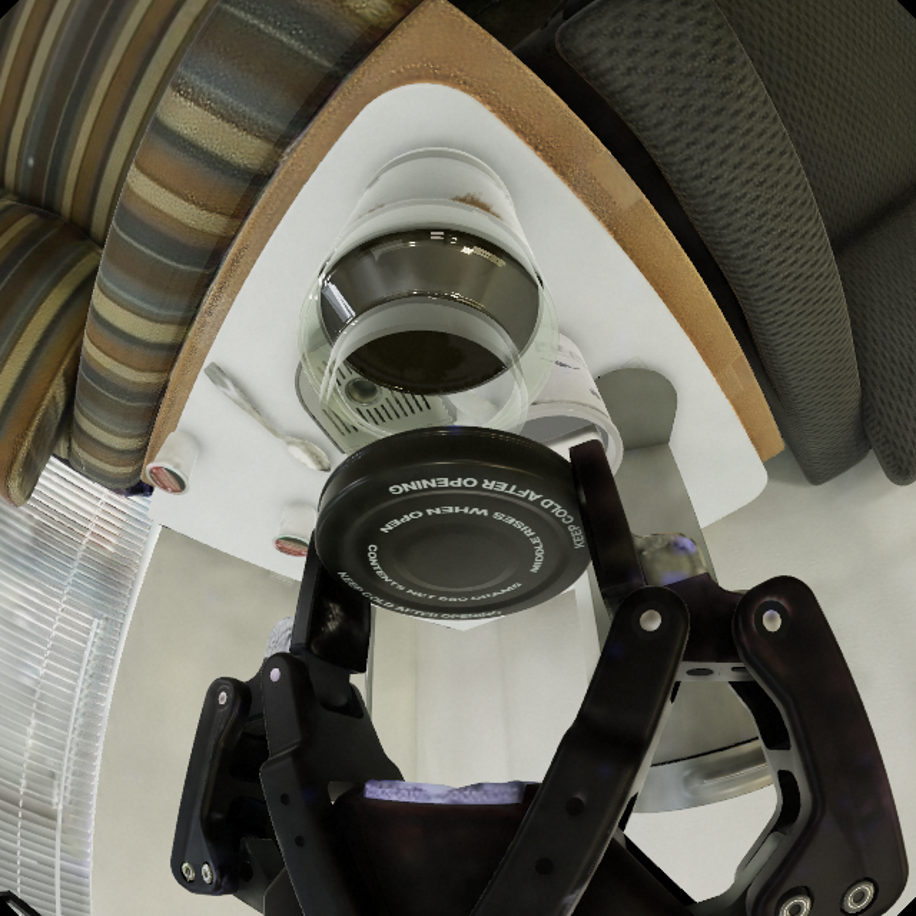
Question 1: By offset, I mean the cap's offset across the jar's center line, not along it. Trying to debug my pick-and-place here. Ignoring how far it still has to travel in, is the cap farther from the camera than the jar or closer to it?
Farther
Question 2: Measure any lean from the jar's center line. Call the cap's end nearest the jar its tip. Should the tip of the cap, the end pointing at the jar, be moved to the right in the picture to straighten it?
No
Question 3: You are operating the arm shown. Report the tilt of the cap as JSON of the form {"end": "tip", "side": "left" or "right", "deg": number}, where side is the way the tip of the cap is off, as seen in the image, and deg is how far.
{"end": "tip", "side": "right", "deg": 2}
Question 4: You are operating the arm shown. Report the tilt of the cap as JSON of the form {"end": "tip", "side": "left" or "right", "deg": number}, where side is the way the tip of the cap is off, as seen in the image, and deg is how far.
{"end": "tip", "side": "right", "deg": 2}
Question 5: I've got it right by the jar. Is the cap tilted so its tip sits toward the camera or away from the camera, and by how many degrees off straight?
Tip away from the camera, 5°
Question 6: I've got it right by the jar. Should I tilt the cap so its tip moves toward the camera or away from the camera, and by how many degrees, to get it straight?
Tip toward the camera, 5°
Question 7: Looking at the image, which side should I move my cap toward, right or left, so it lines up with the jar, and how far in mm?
Left, 8.8 mm
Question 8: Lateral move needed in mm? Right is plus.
-8.8 mm
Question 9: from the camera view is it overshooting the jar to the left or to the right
to the right
